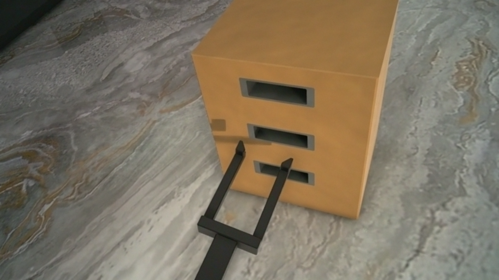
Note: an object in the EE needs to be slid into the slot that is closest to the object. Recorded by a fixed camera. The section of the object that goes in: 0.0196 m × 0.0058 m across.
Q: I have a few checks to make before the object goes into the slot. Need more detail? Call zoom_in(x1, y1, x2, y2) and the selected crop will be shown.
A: zoom_in(170, 90, 360, 280)
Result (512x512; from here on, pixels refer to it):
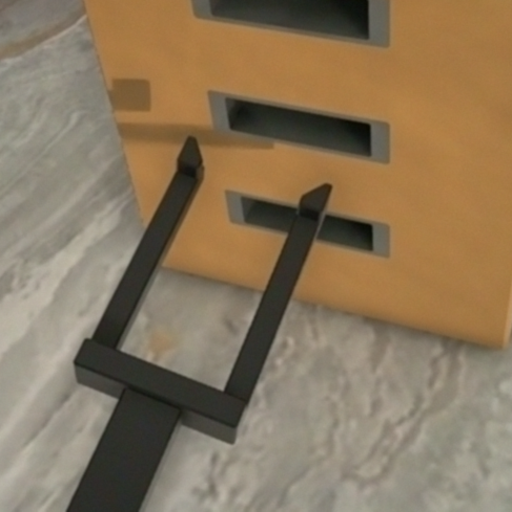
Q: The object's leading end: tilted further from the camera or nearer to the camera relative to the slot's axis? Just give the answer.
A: nearer
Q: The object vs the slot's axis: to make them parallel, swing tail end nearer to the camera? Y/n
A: yes
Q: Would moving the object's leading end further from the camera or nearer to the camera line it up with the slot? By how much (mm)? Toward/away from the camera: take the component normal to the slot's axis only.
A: 0.0 mm
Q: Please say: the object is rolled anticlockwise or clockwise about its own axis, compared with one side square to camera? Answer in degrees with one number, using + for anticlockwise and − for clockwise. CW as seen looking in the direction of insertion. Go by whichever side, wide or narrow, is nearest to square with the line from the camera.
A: 9
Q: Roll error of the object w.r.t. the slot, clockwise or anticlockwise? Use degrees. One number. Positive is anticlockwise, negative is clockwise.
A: -12
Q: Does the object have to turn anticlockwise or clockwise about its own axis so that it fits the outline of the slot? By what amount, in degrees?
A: anticlockwise, 12°
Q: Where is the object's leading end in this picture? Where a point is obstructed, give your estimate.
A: (258, 170)
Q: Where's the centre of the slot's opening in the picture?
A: (297, 126)
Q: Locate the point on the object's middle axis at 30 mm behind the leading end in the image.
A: (167, 373)
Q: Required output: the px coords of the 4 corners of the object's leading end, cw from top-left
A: (188, 133), (333, 183), (327, 208), (188, 158)
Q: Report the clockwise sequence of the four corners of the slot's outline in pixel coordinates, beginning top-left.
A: (224, 96), (371, 123), (371, 157), (229, 130)
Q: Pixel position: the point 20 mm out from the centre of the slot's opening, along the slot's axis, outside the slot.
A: (247, 240)
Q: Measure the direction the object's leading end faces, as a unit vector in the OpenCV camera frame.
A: [0.37, -0.75, 0.55]
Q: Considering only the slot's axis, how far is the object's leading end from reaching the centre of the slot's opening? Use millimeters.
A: 9.5 mm
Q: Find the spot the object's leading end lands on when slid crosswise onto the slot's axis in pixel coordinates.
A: (274, 178)
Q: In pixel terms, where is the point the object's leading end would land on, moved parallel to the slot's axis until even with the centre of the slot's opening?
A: (282, 120)
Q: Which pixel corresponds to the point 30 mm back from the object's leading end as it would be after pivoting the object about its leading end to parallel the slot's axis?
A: (169, 365)
